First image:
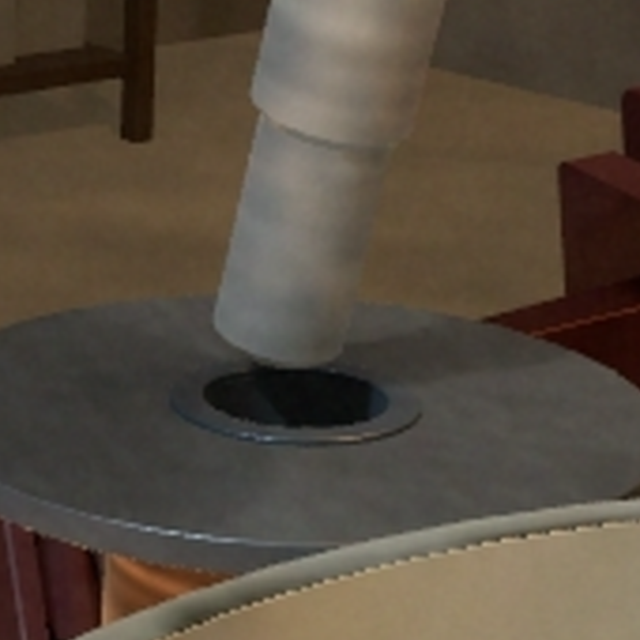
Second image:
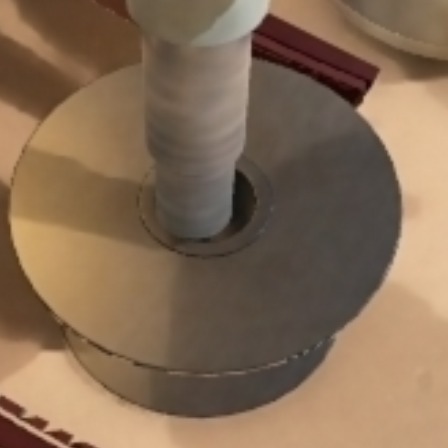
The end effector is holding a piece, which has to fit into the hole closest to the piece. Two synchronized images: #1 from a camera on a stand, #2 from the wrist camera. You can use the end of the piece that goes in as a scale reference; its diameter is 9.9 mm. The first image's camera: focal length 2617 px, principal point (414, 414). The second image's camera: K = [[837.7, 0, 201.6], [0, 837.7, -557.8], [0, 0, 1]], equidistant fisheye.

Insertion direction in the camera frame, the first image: [-0.07, 0.94, 0.33]
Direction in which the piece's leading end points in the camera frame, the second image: [-0.01, 1.00, 0.08]
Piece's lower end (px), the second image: (193, 214)
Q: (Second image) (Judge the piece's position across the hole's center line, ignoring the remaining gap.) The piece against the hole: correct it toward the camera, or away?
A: away
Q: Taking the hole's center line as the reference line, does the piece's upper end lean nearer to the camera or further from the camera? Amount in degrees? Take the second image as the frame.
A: Further, 12°
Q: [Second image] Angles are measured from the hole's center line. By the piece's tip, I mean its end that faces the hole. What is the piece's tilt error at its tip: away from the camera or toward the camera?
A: The tip is off by 12° toward the camera.
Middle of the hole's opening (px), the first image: (296, 396)
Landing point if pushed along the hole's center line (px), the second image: (193, 220)
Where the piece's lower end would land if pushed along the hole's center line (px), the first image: (273, 380)
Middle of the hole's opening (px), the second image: (205, 200)
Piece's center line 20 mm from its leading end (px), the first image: (335, 98)
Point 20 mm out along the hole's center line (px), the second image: (208, 148)
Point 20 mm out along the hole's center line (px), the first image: (310, 132)
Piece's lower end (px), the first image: (275, 343)
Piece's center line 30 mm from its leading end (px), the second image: (195, 86)
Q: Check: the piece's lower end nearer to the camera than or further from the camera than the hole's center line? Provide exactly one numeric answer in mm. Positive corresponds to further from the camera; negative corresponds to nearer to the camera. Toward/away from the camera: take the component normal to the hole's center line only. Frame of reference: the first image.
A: 3.4
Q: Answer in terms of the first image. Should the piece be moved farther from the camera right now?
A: No
